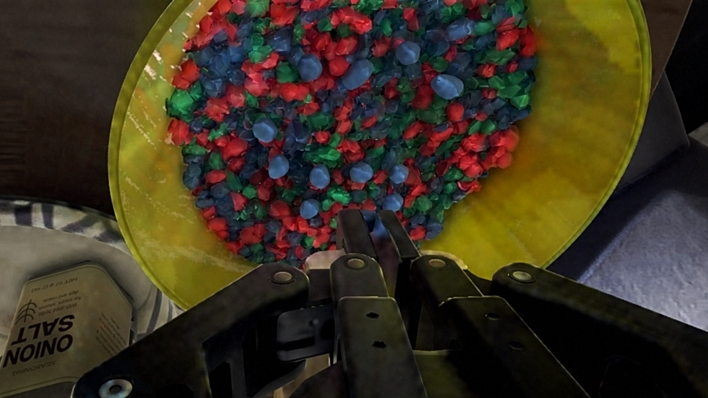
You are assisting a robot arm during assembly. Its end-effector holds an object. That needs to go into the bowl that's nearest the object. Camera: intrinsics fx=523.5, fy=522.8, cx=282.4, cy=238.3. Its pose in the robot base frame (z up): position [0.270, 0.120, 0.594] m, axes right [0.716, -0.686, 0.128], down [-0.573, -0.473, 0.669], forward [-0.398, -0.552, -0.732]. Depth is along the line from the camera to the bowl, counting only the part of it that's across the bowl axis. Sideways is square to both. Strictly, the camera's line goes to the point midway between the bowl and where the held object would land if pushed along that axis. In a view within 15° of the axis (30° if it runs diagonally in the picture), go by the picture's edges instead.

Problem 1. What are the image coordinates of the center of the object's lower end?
(365, 216)

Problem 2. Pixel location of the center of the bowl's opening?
(380, 193)

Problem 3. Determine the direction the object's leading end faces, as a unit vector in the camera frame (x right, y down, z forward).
[-0.03, -0.76, 0.65]

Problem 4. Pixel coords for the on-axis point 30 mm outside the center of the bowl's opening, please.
(407, 255)

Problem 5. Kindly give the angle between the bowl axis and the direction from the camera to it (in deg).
41

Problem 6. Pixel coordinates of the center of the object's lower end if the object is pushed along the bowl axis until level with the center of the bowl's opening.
(359, 199)

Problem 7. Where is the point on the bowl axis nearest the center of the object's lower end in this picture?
(387, 210)

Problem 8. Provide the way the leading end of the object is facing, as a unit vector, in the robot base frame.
[0.15, 0.02, -0.99]

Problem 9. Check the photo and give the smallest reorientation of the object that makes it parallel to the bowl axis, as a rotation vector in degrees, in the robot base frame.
[-1, 9, 0]

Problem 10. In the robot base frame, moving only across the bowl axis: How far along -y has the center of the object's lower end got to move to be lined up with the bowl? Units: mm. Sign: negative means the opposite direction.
3.5

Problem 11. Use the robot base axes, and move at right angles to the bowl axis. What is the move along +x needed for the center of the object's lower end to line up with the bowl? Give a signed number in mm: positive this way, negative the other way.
6.5

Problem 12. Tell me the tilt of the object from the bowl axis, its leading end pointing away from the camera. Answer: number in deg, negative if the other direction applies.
-4

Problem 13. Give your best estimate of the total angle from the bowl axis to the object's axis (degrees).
9
